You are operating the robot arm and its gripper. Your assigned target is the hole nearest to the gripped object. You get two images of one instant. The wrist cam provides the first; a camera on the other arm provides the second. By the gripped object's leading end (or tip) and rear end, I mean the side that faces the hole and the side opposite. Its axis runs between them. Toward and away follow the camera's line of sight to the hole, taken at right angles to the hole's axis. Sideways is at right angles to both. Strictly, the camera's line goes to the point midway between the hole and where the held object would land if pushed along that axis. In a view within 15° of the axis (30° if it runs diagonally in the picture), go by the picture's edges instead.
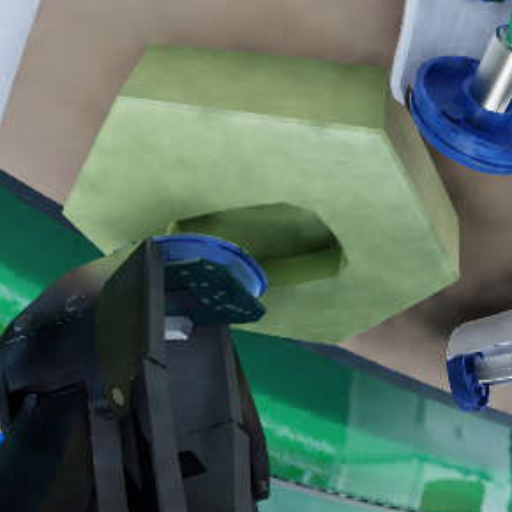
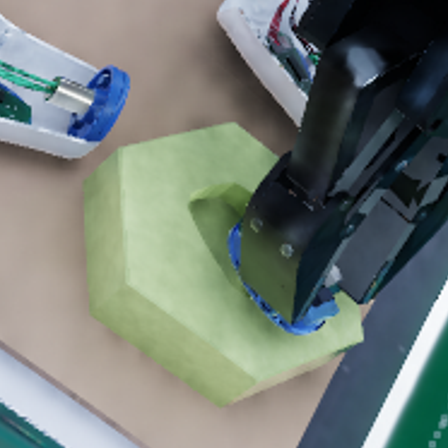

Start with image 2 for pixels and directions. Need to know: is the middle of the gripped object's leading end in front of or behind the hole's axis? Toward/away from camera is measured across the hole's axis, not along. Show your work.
Image 2: leading end at (273, 280), hole at (246, 243)
Image 1: leading end at (185, 267), hole at (249, 252)
Let g be the gap along the axis, d the offset away from image 2's camera, and s the offset to the right in image 2
s ≈ 16.7 mm
In image 2 it looks -1.2 mm out along the axis: 0.77 g + 0.64 d - 0.01 s = -1.2
In image 1 it looks -15.8 mm across the axis (right is positive): 0.8 d - 0.6 s = -15.8
Solving: g = 4.7 mm, d = -7.2 mm
So: In front
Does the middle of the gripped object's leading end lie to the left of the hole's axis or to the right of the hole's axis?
Right
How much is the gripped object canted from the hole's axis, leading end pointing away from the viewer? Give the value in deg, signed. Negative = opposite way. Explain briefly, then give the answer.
Leading end at (273, 280)
10 mm back along its center line: (292, 266)
If it were straight, that would be at (293, 267)
The difference has a component of 0.2 px toward the viewer
At about 1.92 px/mm, that's 0.2 / 1.92 = 0.1 mm
Its rear end leans asin(0.1 / 10) = 1° that way, so its leading end points away from the viewer
So: 1
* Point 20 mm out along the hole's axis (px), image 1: (231, 315)
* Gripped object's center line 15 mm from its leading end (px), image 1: (168, 312)
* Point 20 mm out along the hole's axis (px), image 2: (284, 215)
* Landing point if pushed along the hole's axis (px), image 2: (264, 287)
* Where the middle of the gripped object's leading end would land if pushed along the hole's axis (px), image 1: (190, 253)
